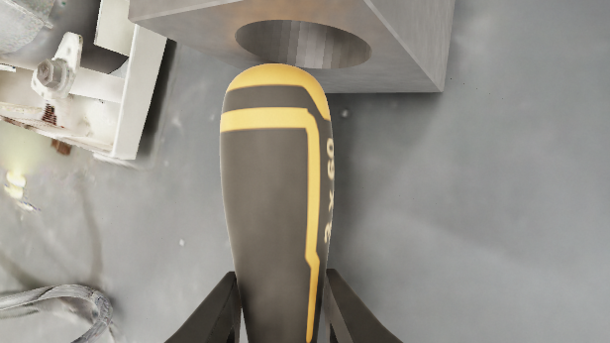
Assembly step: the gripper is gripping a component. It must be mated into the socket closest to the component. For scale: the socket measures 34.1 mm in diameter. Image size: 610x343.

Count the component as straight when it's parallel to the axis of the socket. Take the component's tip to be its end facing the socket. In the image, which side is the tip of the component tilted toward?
Left
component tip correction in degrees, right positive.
8.0
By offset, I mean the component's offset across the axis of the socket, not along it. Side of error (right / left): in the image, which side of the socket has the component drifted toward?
Left
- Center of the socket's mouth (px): (303, 48)
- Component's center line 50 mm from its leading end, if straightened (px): (253, 239)
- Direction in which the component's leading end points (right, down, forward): [-0.02, -1.00, -0.01]
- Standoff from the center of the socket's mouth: 1.8 mm
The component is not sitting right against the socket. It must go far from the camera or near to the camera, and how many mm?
Near to the camera, by 13.7 mm.
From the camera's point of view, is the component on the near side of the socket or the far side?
The far side.
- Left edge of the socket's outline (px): (234, 38)
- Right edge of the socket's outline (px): (370, 58)
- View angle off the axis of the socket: 72.1°
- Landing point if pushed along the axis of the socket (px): (275, 60)
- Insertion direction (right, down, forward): [0.12, -0.99, -0.01]
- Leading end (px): (274, 66)
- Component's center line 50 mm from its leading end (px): (277, 240)
